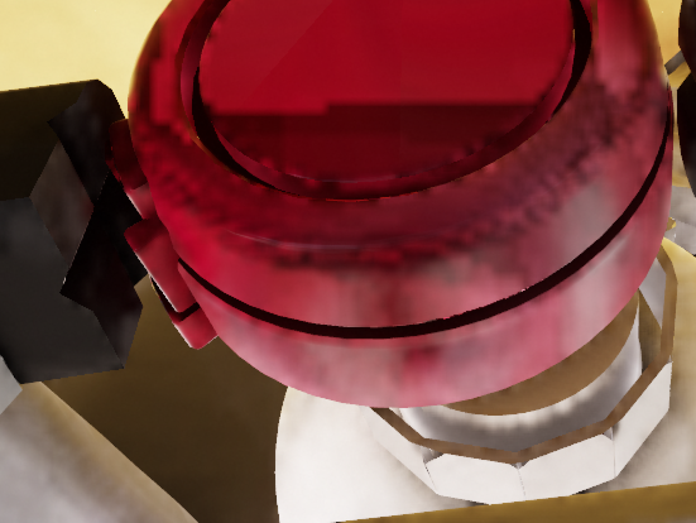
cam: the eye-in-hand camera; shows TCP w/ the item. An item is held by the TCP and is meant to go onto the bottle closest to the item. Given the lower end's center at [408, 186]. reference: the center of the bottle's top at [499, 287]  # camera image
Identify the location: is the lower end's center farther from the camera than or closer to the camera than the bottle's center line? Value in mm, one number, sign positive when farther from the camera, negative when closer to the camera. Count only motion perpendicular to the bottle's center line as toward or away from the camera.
-4
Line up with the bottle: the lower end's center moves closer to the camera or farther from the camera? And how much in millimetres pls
farther, 4 mm
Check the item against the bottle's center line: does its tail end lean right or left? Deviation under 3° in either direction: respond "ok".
ok
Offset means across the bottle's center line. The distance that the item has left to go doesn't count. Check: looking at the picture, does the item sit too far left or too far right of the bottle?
Too far left
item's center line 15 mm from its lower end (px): [376, 67]
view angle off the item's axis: 39.6°
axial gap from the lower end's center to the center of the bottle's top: 26 mm
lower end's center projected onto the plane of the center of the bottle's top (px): [452, 329]
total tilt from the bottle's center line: 1.1°
